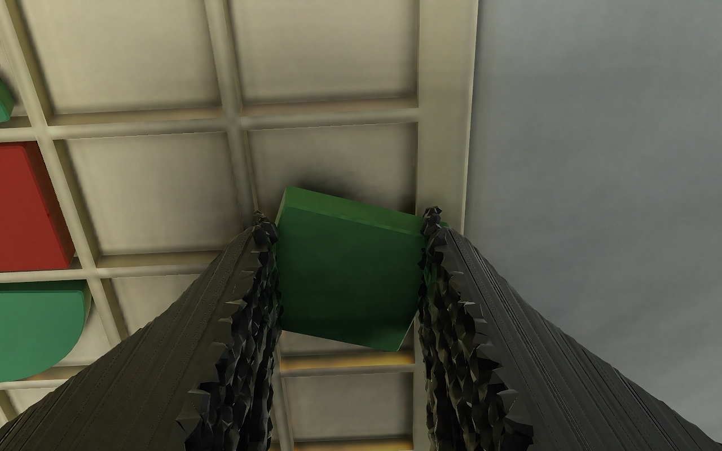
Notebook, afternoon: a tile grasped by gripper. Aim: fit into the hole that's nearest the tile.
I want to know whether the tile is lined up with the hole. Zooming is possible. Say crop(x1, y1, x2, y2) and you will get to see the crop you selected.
crop(160, 0, 520, 360)
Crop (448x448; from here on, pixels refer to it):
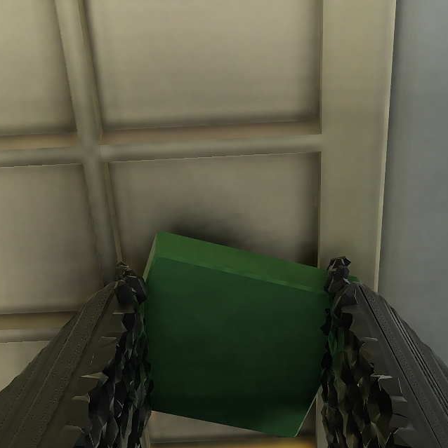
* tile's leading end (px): (231, 329)
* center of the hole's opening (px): (217, 243)
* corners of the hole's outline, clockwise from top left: (100, 159), (322, 150), (320, 316), (127, 324)
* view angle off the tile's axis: 42.1°
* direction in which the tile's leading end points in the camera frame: [-0.02, -0.63, 0.78]

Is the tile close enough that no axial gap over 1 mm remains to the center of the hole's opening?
no
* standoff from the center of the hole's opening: 10.2 mm
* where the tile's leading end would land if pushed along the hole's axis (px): (231, 279)

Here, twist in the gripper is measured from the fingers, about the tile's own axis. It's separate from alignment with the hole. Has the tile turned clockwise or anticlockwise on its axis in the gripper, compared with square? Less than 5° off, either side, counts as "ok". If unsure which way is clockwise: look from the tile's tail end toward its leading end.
clockwise

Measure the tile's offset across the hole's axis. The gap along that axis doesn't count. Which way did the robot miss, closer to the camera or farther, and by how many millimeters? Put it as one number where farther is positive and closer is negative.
+6.1 mm

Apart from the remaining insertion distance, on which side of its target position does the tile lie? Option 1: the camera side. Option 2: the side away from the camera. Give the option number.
2

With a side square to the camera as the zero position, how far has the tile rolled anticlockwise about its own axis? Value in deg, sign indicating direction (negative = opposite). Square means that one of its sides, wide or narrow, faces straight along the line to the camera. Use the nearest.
-16.6

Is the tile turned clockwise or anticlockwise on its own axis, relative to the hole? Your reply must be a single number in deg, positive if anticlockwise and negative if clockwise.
-19.5

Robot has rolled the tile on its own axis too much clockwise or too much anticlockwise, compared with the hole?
clockwise
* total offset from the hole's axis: 6.4 mm
